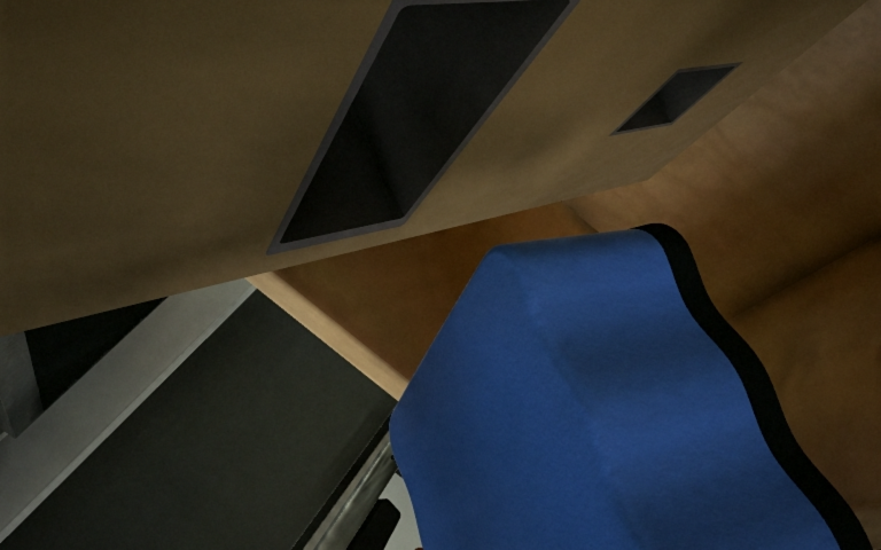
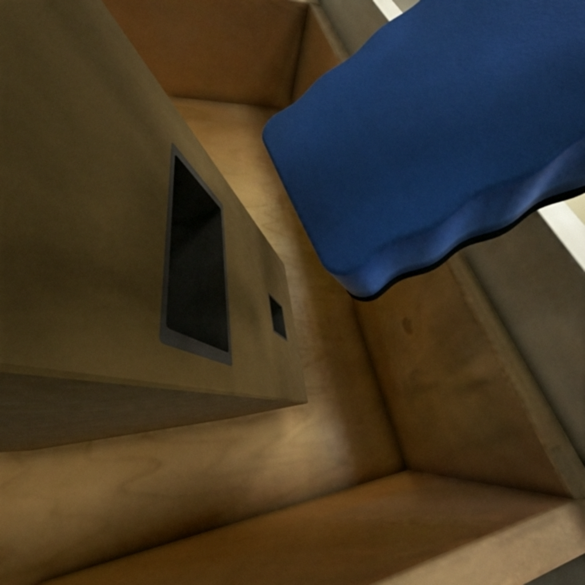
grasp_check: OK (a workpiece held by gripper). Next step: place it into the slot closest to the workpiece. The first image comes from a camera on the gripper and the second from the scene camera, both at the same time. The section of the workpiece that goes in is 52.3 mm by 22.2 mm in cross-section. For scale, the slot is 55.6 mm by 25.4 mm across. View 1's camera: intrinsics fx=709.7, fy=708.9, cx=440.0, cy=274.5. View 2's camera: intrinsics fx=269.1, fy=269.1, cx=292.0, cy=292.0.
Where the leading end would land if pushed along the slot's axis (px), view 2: [202, 252]
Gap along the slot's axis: 31.3 mm
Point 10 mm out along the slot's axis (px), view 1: [432, 197]

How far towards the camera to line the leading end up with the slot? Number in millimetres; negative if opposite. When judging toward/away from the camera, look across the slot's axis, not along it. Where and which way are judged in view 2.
0.3
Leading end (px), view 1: [499, 329]
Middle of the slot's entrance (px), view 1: [403, 140]
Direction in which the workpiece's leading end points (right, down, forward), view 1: [-0.33, -0.82, 0.47]
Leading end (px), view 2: [303, 217]

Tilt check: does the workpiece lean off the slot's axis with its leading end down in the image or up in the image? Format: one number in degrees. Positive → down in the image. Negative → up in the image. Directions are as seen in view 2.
14

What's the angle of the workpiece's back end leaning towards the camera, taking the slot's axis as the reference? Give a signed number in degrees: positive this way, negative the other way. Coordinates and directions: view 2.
2

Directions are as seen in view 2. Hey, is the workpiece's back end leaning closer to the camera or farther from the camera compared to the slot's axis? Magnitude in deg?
2 degrees closer
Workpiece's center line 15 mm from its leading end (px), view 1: [543, 431]

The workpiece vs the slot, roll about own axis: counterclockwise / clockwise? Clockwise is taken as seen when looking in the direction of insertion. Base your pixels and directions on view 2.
Counterclockwise
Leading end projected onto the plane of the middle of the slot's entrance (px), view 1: [406, 140]
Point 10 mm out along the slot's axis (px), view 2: [232, 240]
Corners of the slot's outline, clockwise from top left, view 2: [175, 152], [220, 209], [228, 352], [165, 329]
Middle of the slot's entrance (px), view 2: [201, 251]

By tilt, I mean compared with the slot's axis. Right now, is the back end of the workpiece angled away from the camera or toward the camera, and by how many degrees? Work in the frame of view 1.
Toward the camera, 14 degrees

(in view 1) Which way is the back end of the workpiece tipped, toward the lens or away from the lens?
Toward the lens
